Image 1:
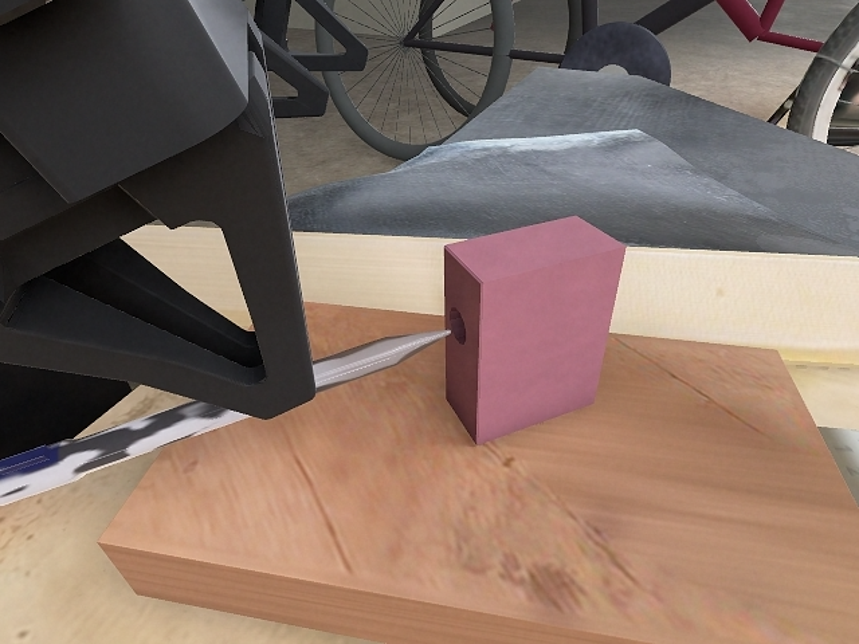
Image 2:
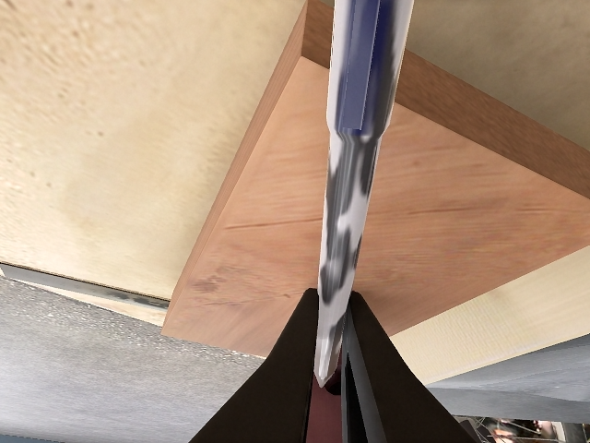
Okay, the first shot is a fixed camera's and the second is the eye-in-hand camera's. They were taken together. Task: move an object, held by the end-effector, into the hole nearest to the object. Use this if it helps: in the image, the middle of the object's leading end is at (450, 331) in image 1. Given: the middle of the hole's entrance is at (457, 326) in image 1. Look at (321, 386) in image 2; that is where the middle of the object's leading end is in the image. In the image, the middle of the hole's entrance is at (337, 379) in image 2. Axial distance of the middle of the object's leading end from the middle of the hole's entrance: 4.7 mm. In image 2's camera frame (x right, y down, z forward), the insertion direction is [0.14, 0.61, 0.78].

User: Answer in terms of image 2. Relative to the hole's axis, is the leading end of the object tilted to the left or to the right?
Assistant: Left
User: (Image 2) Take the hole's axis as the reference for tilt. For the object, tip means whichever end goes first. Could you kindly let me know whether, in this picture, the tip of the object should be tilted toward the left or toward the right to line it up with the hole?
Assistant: The tip should be tilted toward the right.
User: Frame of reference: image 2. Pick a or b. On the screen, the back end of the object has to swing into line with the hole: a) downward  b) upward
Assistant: a
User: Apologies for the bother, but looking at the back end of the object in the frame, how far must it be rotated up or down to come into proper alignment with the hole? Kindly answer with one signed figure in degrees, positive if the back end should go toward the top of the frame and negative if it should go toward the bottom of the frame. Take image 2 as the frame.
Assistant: -11°
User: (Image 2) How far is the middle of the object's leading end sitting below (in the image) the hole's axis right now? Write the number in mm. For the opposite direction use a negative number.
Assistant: 3
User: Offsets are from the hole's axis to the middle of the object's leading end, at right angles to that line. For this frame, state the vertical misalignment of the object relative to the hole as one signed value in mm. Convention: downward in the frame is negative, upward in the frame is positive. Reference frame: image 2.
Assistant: -3 mm
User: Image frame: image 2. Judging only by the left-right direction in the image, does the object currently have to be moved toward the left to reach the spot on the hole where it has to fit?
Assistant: No
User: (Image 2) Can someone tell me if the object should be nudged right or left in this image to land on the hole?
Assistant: It should be nudged right.
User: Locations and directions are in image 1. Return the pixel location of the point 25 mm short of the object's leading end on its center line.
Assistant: (357, 362)
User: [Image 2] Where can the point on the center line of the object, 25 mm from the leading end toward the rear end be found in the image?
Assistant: (326, 349)
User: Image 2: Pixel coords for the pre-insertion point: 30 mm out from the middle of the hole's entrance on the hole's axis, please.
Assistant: (332, 352)
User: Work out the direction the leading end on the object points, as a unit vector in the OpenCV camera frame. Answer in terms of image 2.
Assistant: [-0.01, 0.75, 0.66]
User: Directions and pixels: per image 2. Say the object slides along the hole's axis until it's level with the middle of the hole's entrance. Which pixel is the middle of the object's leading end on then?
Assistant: (322, 389)
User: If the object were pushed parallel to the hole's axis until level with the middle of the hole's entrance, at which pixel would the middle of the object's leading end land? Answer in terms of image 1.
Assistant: (466, 326)
